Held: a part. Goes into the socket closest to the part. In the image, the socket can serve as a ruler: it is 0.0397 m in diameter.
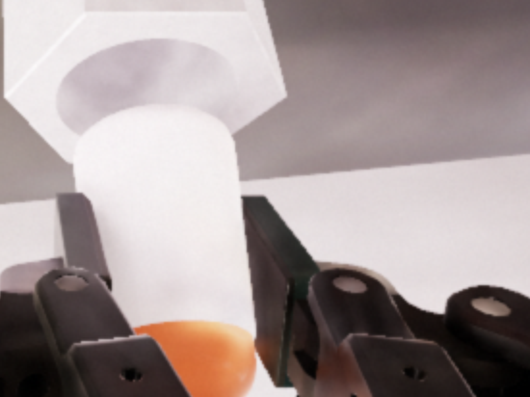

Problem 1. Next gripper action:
Move the part 7.0 mm closer to the camera. Then slide it straight in.

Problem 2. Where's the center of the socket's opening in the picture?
(146, 98)

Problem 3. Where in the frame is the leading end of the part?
(151, 143)

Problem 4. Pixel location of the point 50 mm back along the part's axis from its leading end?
(179, 370)

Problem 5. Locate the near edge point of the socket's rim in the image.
(138, 39)

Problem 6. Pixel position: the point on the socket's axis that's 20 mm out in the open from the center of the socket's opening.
(156, 176)

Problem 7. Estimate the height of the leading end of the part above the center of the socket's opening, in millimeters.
7.4 mm

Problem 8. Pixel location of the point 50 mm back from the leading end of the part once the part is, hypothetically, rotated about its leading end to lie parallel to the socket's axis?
(180, 368)

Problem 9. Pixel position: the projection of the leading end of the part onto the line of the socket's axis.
(149, 125)
